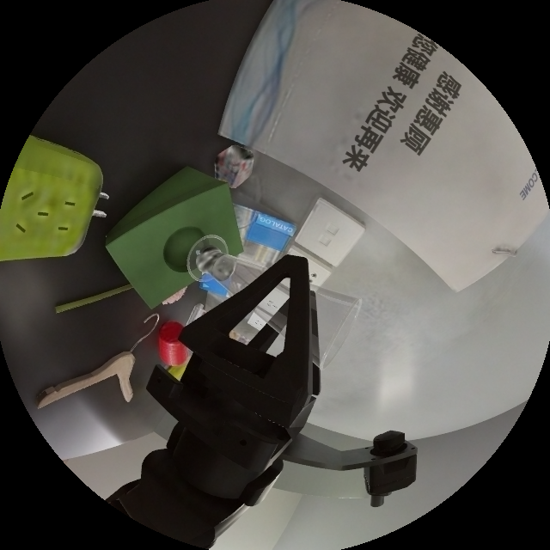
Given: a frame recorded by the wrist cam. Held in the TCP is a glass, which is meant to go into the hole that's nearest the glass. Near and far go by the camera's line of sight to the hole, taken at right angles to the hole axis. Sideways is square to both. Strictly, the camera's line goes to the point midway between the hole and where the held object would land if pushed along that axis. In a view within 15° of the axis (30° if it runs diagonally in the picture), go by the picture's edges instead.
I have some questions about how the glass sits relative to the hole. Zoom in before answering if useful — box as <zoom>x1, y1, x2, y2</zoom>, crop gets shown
<zoom>110, 230, 410, 530</zoom>
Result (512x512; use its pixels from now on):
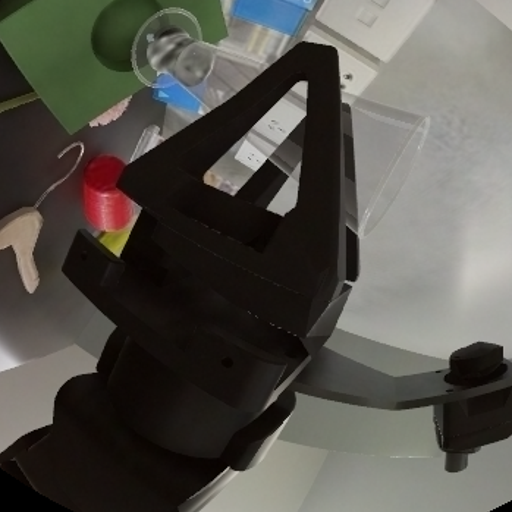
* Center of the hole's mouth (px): (131, 34)
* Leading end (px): (168, 48)
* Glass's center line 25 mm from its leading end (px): (193, 63)
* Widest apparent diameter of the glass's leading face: 84 px
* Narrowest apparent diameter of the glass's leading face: 65 px
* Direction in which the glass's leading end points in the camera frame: [-0.75, -0.36, 0.55]
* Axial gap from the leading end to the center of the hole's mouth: 17.9 mm
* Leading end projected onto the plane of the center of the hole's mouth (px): (155, 35)
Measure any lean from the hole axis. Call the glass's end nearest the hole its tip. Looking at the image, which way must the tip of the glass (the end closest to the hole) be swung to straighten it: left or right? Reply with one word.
right
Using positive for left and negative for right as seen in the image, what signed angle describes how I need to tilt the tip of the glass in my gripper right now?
-9.2°
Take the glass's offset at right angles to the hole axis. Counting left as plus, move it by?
10.4 mm
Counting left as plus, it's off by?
-10.4 mm
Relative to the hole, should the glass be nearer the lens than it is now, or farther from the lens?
Nearer
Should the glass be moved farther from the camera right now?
No
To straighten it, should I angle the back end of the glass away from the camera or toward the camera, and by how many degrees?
Away from the camera, 1.5 degrees
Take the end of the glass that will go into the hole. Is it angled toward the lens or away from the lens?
Away from the lens
